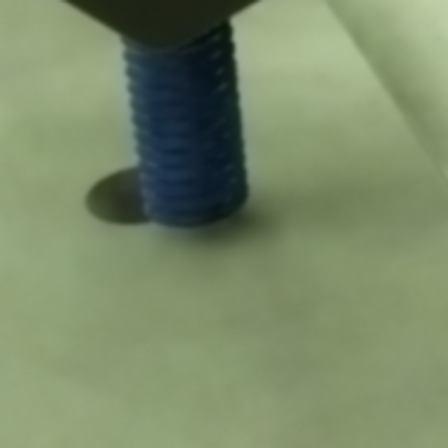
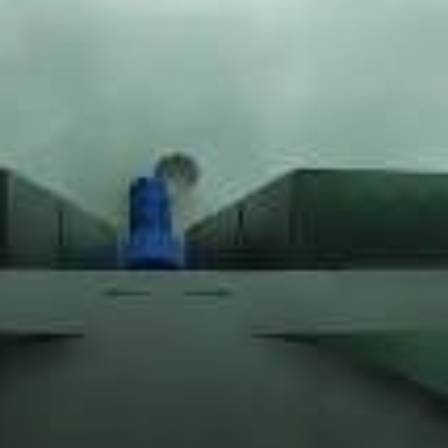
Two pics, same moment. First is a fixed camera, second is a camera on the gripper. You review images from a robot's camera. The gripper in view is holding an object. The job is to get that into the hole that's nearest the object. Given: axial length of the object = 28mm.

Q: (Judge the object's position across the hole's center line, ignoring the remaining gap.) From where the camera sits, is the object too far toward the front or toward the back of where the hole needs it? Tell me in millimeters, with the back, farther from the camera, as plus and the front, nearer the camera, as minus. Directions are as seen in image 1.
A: -5.2 mm

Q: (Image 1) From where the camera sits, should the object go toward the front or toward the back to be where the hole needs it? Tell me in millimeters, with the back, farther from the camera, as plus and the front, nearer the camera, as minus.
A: +5.2 mm

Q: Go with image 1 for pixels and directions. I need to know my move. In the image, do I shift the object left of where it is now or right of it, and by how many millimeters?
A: Left of it, 3.8 mm

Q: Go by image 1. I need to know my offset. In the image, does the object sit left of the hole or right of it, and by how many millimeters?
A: Right of it, 3.8 mm
